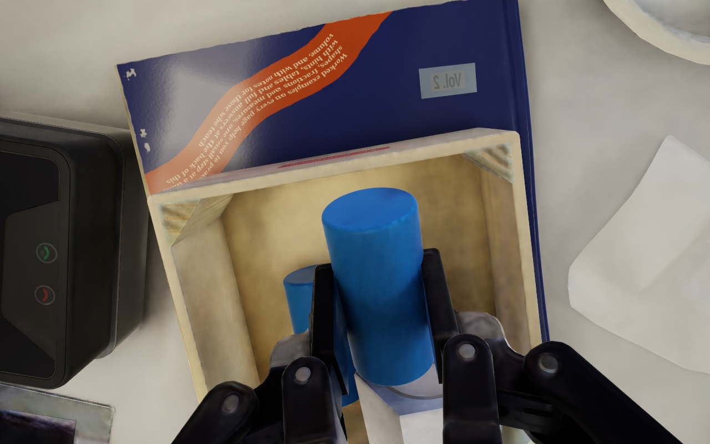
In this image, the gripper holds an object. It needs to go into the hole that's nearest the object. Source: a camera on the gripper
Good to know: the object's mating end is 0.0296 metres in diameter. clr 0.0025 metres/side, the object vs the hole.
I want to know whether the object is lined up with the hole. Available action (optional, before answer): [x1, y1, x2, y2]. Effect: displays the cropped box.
[200, 84, 560, 444]
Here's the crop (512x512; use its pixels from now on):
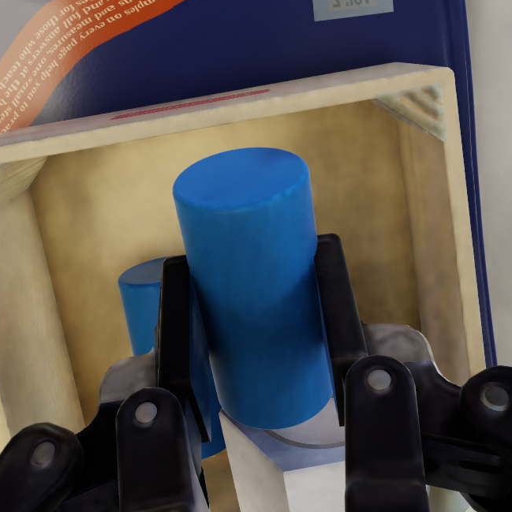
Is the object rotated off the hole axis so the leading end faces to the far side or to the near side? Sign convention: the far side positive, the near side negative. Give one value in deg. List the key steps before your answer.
If it were straight, the object would be seen about 48° from end-on
It's seen about 48° from end-on
Its rear end leans 48 - 48 = 0°
Answer: 0
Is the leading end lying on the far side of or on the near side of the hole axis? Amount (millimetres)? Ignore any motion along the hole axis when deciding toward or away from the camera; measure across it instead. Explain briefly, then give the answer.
Leading end at x=275, y=387, hole at x=320, y=393
Gap along the axis ≈ 7.5 mm
Pushed straight in, it lands at x=279, y=409
Its miss has a component of 10.8 px to the near side
Scale that way ≈ 2.77 px/mm
Offset = 10.8 / 2.77 = 3.9 mm
Answer: Near side, 3.9 mm
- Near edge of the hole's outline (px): x=330, y=443
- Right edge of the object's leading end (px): x=334, y=379
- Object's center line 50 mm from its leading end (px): x=246, y=215
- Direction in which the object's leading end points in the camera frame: [0.17, 0.88, 0.45]
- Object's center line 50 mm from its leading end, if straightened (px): x=245, y=214
